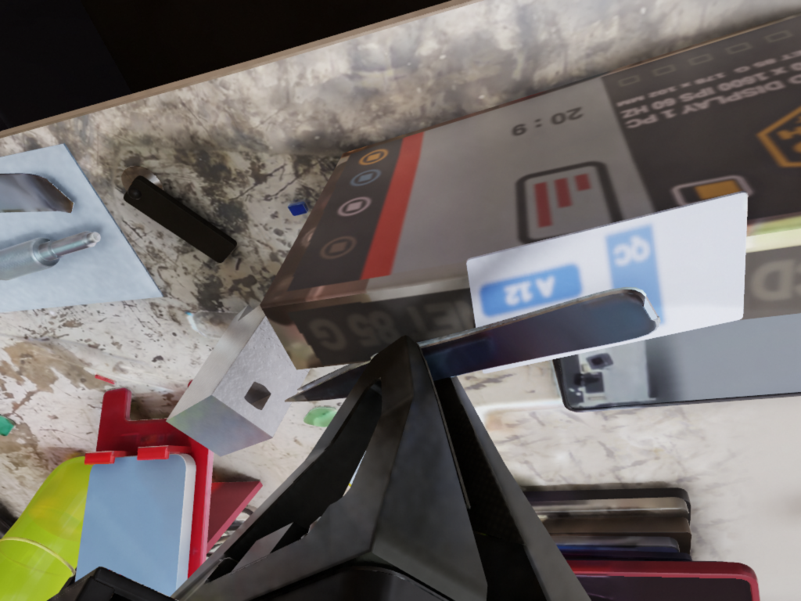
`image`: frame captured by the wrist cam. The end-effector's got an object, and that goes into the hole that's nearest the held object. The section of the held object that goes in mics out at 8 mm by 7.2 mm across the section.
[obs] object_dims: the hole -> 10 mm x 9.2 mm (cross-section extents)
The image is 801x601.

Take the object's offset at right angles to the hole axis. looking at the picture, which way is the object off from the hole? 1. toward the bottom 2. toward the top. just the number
1

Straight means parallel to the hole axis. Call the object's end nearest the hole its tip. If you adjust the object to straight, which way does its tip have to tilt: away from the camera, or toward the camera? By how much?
Toward the camera, 7 degrees

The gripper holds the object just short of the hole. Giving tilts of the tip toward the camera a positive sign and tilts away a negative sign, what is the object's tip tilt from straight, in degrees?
-7°

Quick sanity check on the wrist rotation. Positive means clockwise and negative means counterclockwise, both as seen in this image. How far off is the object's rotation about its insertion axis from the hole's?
16°

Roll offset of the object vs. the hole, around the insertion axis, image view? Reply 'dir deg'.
cw 16

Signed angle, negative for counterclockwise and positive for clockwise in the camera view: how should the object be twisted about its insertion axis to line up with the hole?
-16°

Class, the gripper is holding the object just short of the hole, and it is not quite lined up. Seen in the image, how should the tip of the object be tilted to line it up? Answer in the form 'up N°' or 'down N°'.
down 4°

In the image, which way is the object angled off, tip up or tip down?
Tip up

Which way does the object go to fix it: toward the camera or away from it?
Toward the camera, 3 mm.

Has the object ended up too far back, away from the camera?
Yes

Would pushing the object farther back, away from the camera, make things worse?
Yes

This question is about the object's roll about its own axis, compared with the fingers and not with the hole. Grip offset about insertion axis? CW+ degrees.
+19°

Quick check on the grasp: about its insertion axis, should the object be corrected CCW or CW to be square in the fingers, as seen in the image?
CCW

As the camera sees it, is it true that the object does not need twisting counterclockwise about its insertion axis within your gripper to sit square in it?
No
